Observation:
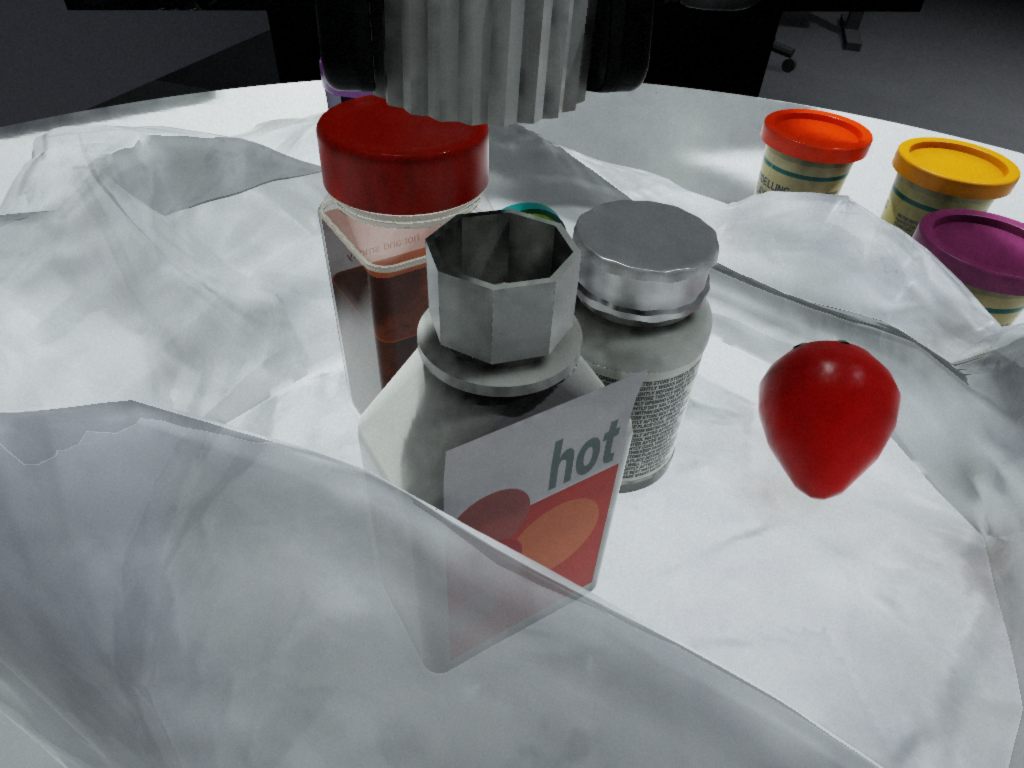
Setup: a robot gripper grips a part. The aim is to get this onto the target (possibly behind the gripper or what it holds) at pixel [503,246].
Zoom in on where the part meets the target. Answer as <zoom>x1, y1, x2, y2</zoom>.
<zoom>240, 0, 660, 420</zoom>
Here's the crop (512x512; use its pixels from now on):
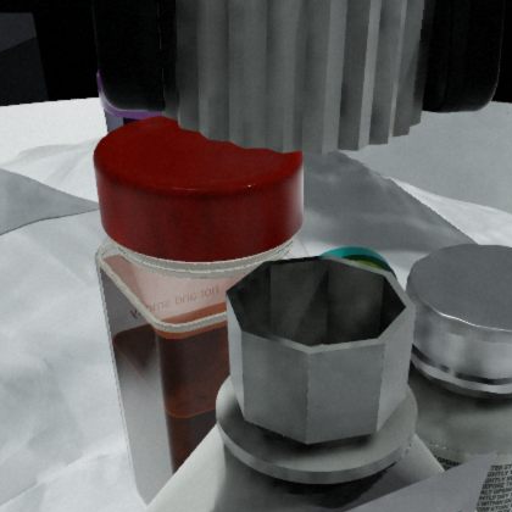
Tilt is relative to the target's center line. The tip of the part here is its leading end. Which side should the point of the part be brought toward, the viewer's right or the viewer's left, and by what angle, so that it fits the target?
The viewer's right, 2°
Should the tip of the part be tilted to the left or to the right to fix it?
The tip should be tilted to the right.
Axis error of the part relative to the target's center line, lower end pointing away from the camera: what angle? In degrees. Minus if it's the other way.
0
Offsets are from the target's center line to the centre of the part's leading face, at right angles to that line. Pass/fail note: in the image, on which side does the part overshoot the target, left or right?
Left
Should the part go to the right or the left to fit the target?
It should go to the right.
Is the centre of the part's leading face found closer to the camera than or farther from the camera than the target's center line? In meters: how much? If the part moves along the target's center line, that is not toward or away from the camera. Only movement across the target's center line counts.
0.002 m farther
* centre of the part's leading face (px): [289, 100]
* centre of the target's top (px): [321, 300]
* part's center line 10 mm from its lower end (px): [292, 10]
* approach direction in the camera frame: [-0.04, 0.74, 0.67]
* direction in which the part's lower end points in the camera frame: [-0.07, 0.73, 0.68]
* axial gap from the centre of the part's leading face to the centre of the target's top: 0.027 m
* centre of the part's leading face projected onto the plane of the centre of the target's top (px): [288, 291]
